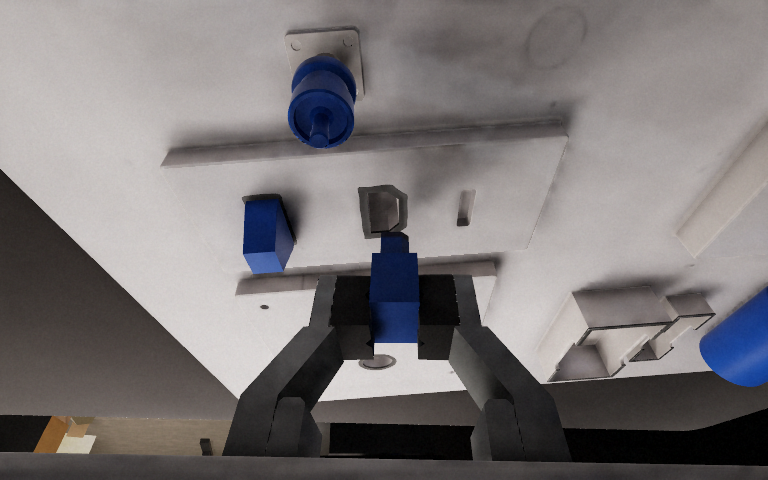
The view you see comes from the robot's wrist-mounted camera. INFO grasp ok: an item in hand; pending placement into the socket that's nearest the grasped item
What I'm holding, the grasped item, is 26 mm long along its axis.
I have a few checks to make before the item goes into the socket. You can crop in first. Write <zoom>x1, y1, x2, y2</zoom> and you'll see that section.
<zoom>310, 150, 540, 380</zoom>
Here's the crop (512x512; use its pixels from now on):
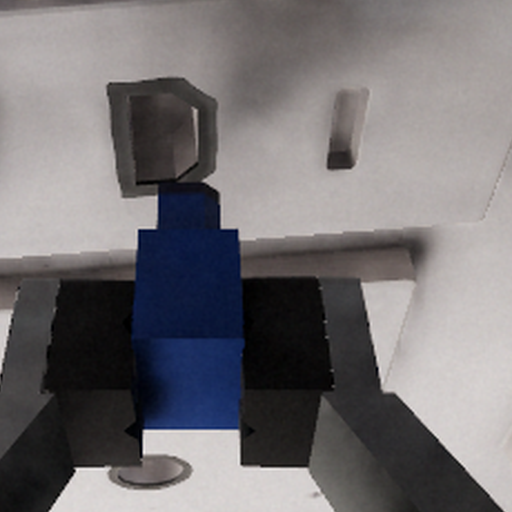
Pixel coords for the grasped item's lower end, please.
(190, 222)
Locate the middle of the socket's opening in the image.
(164, 141)
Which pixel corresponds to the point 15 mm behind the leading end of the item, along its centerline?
(189, 311)
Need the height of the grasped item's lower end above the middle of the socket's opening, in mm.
13
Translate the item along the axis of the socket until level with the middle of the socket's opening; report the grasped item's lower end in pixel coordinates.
(183, 154)
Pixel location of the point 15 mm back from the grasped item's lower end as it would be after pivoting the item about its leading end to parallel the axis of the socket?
(199, 312)
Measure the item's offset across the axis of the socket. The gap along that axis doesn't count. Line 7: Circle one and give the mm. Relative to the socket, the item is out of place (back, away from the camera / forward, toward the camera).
Back, away from the camera, 3 mm
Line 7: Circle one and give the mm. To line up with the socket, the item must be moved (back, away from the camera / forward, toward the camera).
Forward, toward the camera, 3 mm
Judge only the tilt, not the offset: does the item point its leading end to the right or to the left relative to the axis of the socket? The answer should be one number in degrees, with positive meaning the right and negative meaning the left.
4.8
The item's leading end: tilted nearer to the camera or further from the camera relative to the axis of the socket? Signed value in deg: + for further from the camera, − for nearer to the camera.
1.4
